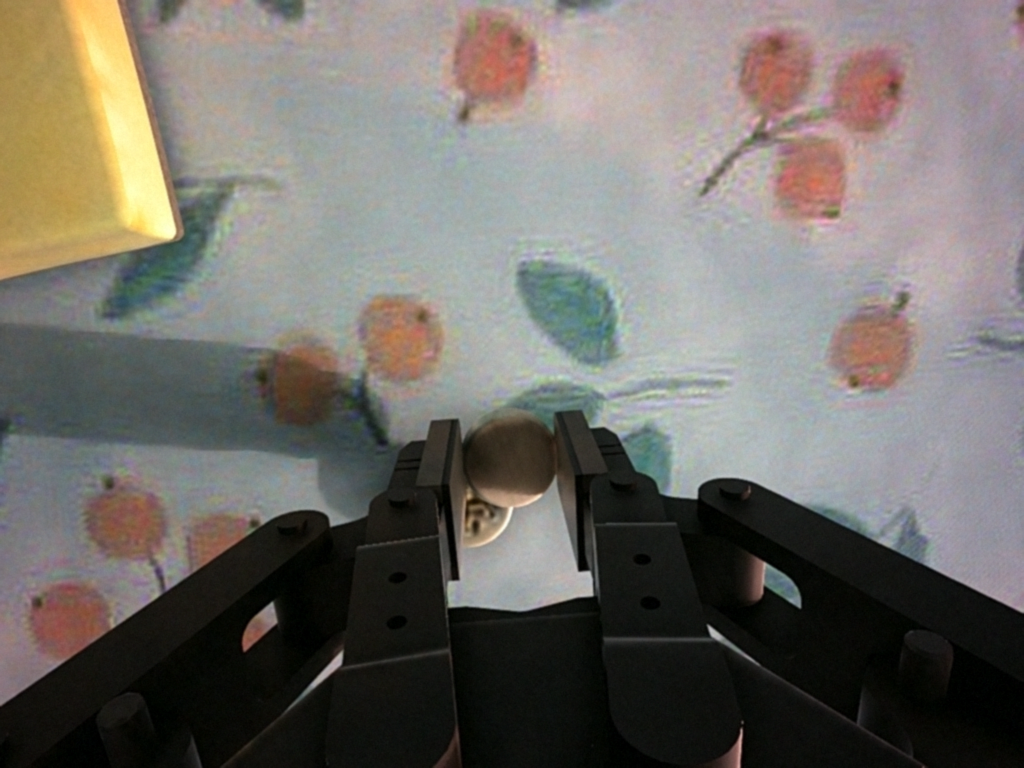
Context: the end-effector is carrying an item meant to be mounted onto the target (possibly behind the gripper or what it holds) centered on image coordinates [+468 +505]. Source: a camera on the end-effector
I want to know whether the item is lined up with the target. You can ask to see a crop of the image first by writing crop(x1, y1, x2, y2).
crop(410, 270, 700, 560)
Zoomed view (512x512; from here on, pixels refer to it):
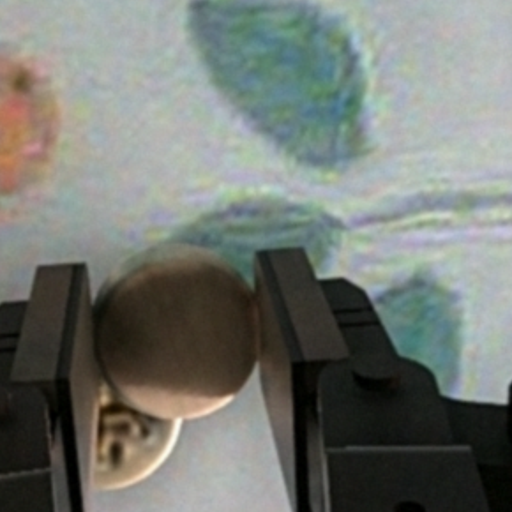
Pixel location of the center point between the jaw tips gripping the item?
[176, 339]
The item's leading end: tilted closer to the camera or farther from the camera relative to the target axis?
Closer
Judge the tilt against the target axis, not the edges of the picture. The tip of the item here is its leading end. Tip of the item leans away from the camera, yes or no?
No
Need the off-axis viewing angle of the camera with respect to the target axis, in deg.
17°
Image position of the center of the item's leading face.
[174, 320]
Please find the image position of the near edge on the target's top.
[88, 340]
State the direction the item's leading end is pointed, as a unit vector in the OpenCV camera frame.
[-0.02, -0.17, 0.98]
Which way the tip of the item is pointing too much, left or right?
It points too much to the right.
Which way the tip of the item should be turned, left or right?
It should be turned to the left.
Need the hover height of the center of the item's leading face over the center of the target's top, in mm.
2.7 mm
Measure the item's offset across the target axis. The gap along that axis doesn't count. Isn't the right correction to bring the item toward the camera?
No
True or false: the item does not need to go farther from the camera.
False
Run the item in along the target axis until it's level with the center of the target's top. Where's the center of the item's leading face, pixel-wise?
[173, 316]
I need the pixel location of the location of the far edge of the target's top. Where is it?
[116, 491]
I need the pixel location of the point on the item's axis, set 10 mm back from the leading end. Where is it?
[176, 340]
